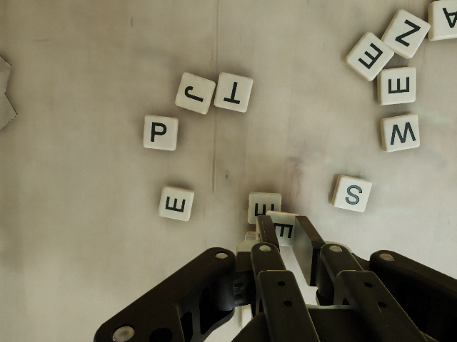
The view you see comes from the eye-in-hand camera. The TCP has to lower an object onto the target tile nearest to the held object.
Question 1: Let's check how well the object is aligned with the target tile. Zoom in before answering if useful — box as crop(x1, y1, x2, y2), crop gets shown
crop(220, 160, 330, 270)
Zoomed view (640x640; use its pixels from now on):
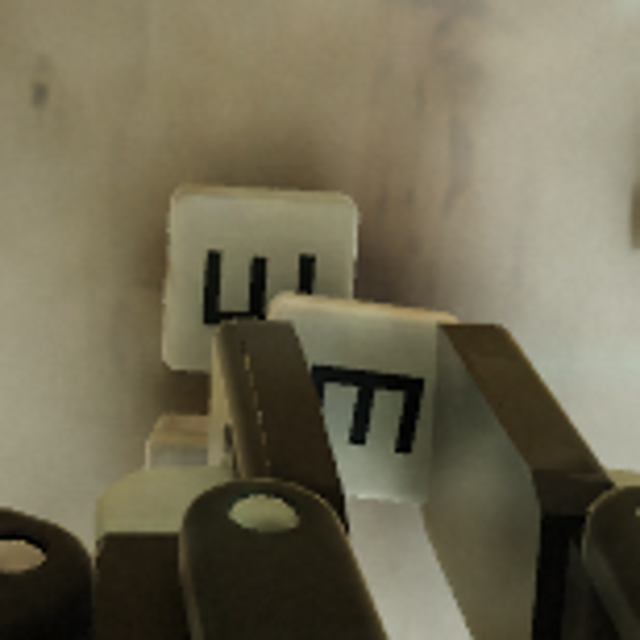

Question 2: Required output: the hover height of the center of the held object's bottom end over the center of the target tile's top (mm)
4.7 mm

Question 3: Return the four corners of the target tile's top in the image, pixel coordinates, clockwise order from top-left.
(172, 191), (362, 202), (347, 383), (161, 372)

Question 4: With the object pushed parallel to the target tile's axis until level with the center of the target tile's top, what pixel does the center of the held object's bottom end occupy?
(344, 374)

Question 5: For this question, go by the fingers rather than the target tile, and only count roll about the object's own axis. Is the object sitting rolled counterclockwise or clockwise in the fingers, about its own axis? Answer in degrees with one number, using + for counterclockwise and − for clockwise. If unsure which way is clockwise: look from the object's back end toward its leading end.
-6

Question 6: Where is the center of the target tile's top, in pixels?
(260, 288)

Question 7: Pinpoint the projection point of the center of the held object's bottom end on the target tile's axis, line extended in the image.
(264, 302)

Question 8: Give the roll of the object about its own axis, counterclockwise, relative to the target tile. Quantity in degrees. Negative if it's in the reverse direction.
-5

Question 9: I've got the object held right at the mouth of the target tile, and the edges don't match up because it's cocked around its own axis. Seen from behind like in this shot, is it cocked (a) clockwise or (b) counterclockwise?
a

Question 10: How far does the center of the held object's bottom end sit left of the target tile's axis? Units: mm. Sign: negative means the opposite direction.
-5.3

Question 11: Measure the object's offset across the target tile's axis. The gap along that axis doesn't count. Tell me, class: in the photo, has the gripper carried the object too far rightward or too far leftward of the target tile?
It has carried it too far rightward.

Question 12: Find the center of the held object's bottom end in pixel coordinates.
(350, 390)

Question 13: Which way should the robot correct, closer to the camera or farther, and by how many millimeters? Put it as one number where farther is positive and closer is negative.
-11.4 mm
